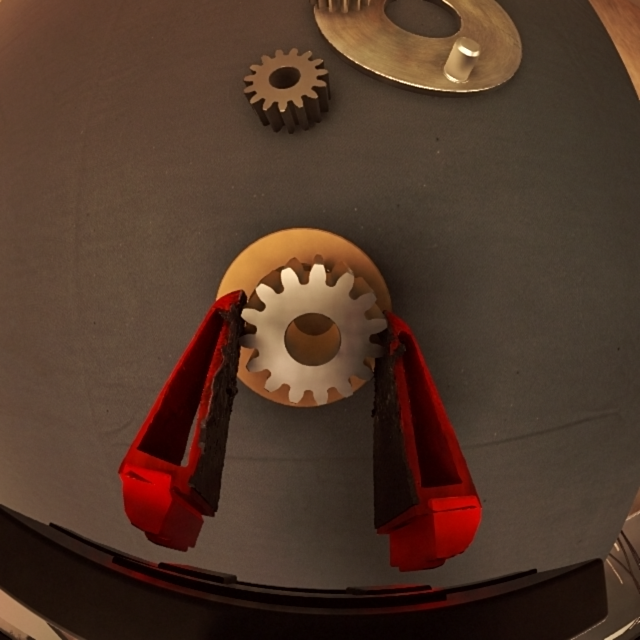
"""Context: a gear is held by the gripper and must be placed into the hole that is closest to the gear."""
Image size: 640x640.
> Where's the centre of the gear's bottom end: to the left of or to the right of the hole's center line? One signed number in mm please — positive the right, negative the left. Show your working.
Leading end at [313, 315], hole at [299, 320]
Gap along the axis ≈ 9.8 mm
Pushed straight in, it lands at [316, 312]
Its miss has a component of 16.5 px to the right
Scale that way ≈ 2.61 px/mm
Offset = 16.5 / 2.61 = 6.3 mm
=> +6.3
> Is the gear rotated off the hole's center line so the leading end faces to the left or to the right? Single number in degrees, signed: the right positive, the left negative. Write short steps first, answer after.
Leading end at [313, 315]
20 mm back along its center line: [313, 333]
If it were straight, that would be at [307, 321]
The difference has a component of 5.6 px to the right
At about 3.45 px/mm, that's 5.6 / 3.45 = 1.6 mm
Its tail end leans asin(1.6 / 20) = 5° that way, so its leading end points to the left
=> -5
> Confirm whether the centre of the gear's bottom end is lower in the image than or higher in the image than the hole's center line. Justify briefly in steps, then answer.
Leading end at [313, 315], hole at [299, 320]
Gap along the axis ≈ 9.8 mm
Pushed straight in, it lands at [316, 312]
Its miss has a component of 7.3 px toward the top of the picture
Scale that way ≈ 2.61 px/mm
Offset = 7.3 / 2.61 = 2.8 mm
=> Higher
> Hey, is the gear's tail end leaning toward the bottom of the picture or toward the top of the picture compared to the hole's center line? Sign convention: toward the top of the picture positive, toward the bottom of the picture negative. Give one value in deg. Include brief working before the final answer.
Leading end at [313, 315]
20 mm back along its center line: [313, 333]
If it were straight, that would be at [307, 321]
The difference has a component of 13.0 px toward the bottom of the picture
At about 3.45 px/mm, that's 13.0 / 3.45 = 3.8 mm
Its tail end leans asin(3.8 / 20) = 11° that way, so its leading end points toward the top of the picture
=> -11
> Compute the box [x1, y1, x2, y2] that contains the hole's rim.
[245, 263, 356, 374]
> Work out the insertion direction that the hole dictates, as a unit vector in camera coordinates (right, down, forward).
[0.08, -0.10, 0.99]
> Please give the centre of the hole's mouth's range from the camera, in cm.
12.2 cm
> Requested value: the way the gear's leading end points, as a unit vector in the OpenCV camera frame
[0.00, -0.29, 0.96]
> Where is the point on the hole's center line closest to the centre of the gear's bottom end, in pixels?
[296, 322]
